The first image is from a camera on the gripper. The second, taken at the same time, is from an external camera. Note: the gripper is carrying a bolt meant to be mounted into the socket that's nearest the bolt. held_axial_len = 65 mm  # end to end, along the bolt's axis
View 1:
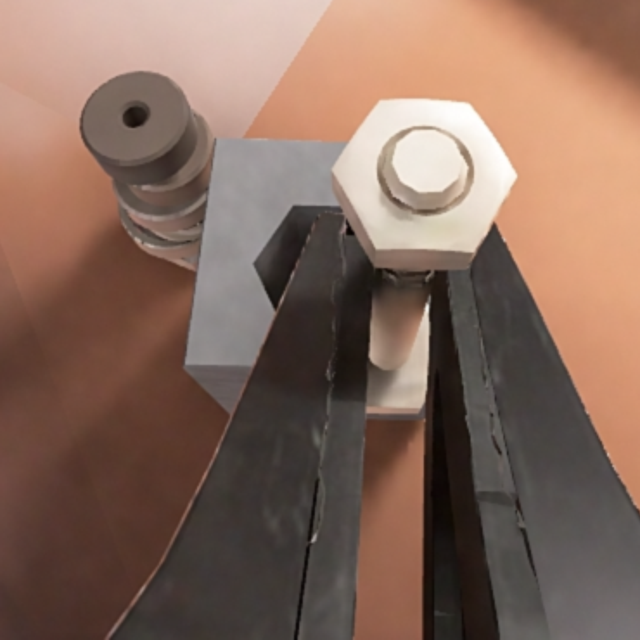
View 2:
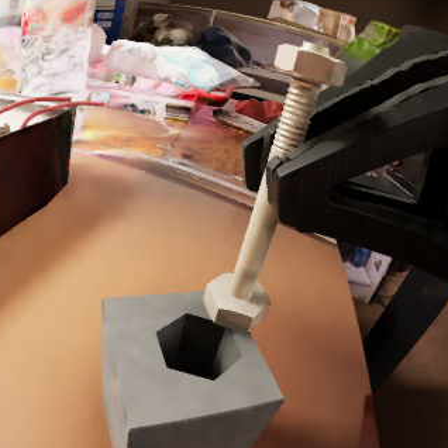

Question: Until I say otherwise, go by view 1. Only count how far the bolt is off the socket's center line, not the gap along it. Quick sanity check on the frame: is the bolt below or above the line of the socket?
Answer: Below
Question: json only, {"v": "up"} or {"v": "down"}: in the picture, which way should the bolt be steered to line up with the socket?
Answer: {"v": "up"}
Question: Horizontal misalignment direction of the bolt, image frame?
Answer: right
